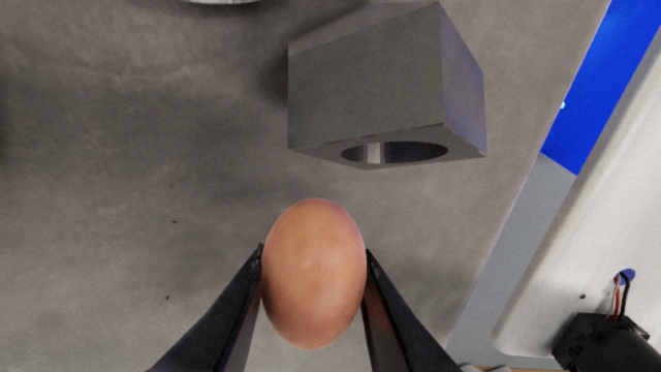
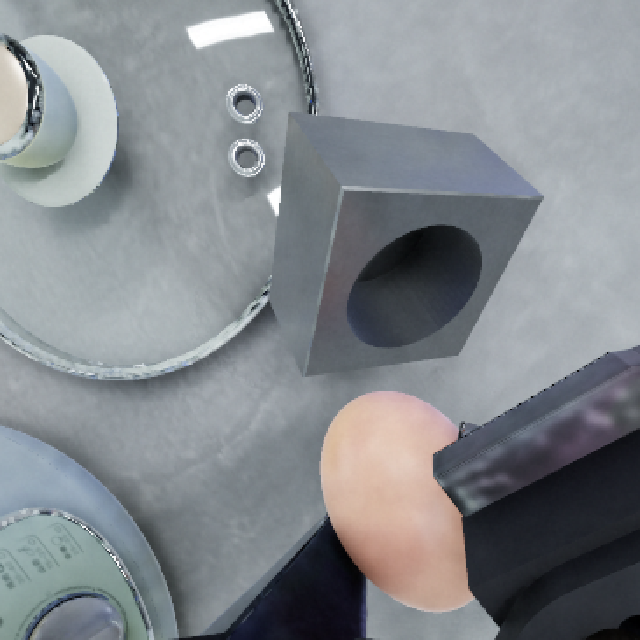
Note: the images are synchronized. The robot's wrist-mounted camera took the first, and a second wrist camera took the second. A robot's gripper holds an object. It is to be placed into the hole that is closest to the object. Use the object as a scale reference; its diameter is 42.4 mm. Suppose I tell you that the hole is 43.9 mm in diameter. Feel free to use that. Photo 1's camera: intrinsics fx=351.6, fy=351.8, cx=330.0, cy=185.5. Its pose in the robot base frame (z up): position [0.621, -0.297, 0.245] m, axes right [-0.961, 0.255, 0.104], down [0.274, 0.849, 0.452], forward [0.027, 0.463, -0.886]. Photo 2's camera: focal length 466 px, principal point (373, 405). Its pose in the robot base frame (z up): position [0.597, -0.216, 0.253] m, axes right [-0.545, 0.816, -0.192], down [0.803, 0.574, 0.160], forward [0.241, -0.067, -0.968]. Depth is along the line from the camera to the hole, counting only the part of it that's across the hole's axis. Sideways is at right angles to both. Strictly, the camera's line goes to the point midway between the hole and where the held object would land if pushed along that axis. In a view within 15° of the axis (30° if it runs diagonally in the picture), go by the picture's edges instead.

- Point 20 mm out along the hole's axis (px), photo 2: (448, 339)
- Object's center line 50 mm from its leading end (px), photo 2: (443, 565)
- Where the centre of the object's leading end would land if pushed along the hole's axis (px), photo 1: (319, 152)
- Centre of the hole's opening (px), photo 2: (416, 293)

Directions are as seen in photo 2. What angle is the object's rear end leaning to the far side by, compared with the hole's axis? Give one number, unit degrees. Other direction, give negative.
11.1

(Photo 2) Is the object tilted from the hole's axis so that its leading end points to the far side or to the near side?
Near side
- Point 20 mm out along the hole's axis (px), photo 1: (394, 202)
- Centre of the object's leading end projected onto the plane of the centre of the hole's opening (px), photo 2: (336, 356)
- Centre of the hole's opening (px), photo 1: (392, 154)

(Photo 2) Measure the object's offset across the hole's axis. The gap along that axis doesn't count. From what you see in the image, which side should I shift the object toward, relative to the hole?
The right
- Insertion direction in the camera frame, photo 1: [0.00, -0.99, 0.12]
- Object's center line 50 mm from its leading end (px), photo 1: (309, 320)
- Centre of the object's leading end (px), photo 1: (319, 198)
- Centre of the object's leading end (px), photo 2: (359, 401)

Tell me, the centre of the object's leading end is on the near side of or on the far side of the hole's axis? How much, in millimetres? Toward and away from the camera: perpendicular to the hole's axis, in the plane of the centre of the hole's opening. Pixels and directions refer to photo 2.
Far side, 6 mm

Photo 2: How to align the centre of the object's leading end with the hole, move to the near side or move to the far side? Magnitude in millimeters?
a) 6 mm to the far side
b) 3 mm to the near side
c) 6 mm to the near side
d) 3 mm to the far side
c
